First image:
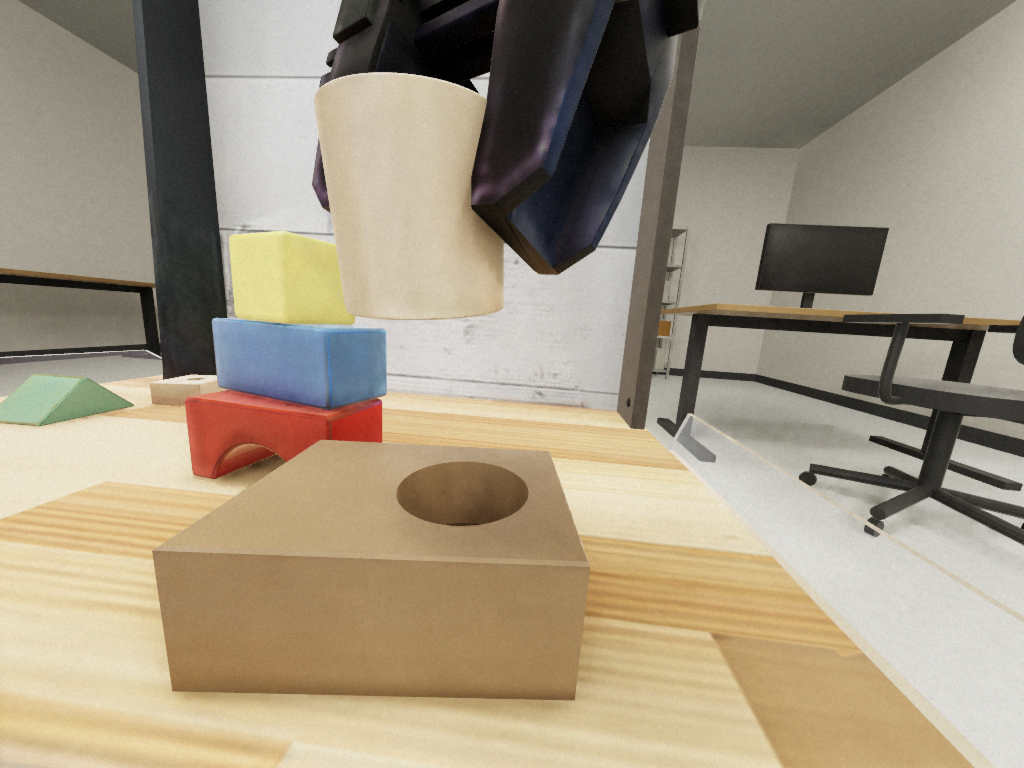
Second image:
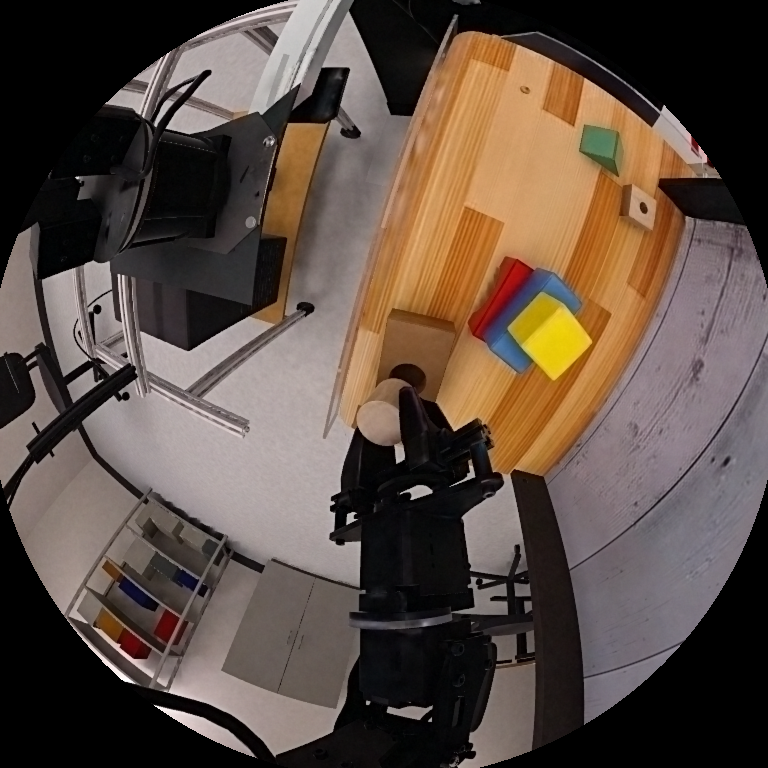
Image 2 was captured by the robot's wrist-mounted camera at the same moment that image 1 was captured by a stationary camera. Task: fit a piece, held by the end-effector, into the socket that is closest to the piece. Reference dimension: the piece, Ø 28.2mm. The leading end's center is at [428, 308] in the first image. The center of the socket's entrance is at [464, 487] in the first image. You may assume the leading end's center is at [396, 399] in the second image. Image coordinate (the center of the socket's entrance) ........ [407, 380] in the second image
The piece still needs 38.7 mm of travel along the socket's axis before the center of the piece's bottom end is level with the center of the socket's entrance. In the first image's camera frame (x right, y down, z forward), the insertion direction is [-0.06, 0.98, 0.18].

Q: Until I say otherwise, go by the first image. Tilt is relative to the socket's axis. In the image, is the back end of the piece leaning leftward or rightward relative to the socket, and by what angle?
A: Leftward, 5°
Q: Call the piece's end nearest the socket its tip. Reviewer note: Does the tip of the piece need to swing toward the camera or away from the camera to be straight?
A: The tip needs to swing 9° toward the camera.
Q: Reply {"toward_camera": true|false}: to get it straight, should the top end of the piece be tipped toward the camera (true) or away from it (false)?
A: {"toward_camera": false}
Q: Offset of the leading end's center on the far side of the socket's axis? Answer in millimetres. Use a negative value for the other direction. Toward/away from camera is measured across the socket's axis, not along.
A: -4
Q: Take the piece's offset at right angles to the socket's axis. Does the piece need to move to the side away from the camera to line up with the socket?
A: Yes
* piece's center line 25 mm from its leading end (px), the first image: [417, 152]
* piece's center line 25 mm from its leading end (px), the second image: [383, 420]
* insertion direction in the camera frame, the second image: [0.16, -0.50, 0.85]
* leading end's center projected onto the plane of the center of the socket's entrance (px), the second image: [402, 370]
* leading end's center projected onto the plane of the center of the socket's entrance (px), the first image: [425, 498]
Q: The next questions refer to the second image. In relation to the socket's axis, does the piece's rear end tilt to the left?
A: yes
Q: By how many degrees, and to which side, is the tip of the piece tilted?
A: 9° to the right
